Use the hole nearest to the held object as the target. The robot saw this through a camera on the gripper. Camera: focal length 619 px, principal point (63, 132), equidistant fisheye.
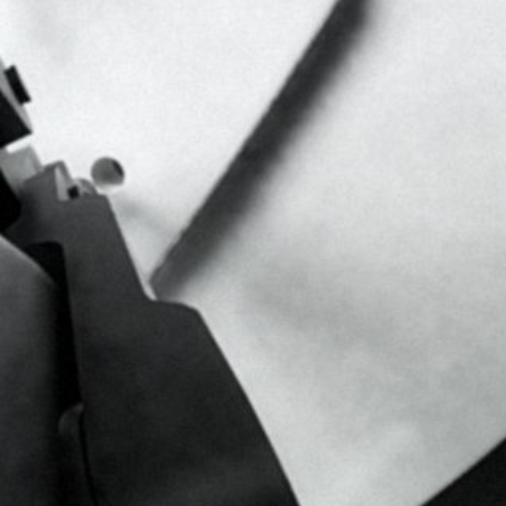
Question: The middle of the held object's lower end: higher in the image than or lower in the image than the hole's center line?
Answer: Lower
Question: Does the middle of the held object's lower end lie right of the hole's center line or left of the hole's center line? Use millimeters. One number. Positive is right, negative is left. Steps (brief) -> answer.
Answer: Leading end at (81, 192), hole at (107, 175)
Gap along the axis ≈ 8.8 mm
Pushed straight in, it lands at (97, 182)
Its miss has a component of 10.2 px left
Scale that way ≈ 3.76 px/mm
Offset = 10.2 / 3.76 = 2.7 mm
Answer: -2.7
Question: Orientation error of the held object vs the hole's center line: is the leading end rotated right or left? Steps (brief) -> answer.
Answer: Leading end at (81, 192)
10 mm back along its center line: (69, 209)
If it were straight, that would be at (62, 205)
The difference has a component of 7.0 px right
At about 4.1 px/mm, that's 7.0 / 4.1 = 1.7 mm
Its back end leans asin(1.7 / 10) = 10° that way, so its leading end points left
Answer: Left
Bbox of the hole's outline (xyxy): [90, 157, 124, 192]
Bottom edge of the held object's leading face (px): (81, 209)
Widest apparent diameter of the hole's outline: 37 px
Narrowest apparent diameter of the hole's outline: 32 px
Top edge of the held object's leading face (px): (81, 176)
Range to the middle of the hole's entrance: 15.1 cm
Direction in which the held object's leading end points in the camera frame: [0.30, -0.27, 0.92]
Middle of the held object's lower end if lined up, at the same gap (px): (92, 184)
